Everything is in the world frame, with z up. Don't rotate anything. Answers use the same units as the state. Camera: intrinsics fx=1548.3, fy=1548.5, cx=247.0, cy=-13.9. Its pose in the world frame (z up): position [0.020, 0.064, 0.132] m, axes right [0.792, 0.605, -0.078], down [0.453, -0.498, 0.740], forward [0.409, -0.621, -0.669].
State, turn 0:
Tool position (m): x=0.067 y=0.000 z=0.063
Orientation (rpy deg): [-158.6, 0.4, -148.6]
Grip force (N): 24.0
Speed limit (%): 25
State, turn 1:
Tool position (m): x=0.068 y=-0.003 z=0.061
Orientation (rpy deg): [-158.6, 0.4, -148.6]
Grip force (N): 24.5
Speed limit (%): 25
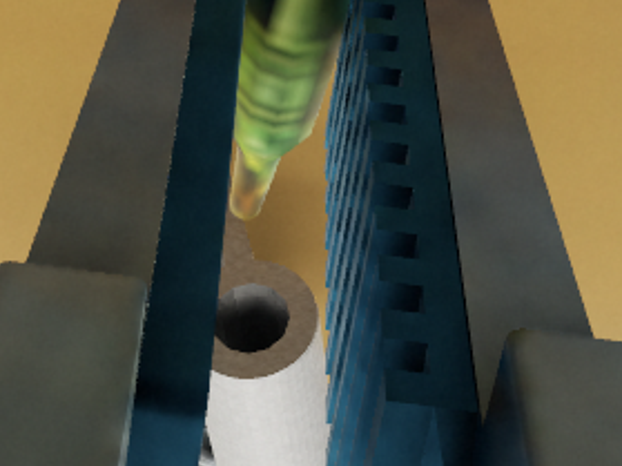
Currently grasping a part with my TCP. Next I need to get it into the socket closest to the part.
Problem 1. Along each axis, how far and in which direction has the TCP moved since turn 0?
x=0.001 y=-0.003 z=-0.002
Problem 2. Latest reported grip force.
24.5 N
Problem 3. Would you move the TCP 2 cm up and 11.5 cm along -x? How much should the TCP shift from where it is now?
x=-0.115 y=0.000 z=0.020
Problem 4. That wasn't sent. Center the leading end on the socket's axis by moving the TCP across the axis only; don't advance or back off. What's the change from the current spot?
x=-0.002 y=-0.002 z=-0.005
